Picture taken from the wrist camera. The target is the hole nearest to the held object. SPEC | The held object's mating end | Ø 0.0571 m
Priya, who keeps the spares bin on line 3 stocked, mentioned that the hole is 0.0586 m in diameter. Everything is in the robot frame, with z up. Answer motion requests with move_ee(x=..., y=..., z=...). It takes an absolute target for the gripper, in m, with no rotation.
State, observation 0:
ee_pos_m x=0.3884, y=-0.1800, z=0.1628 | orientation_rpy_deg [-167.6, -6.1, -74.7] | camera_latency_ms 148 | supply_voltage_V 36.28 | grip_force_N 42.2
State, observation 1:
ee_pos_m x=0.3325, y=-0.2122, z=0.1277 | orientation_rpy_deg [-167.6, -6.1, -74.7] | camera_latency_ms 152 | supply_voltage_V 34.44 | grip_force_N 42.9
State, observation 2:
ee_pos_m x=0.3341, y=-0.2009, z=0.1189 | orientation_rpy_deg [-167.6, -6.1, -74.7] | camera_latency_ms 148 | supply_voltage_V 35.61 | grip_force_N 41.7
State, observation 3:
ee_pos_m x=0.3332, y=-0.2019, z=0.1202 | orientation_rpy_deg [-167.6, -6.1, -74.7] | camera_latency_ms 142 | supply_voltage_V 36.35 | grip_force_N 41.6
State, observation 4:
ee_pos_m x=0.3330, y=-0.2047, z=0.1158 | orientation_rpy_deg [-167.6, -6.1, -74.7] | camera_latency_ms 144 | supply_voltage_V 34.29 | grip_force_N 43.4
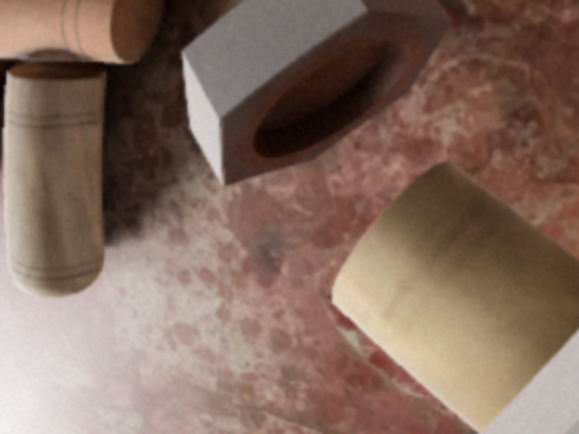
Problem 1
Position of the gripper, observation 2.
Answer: x=0.3341, y=-0.2009, z=0.1189
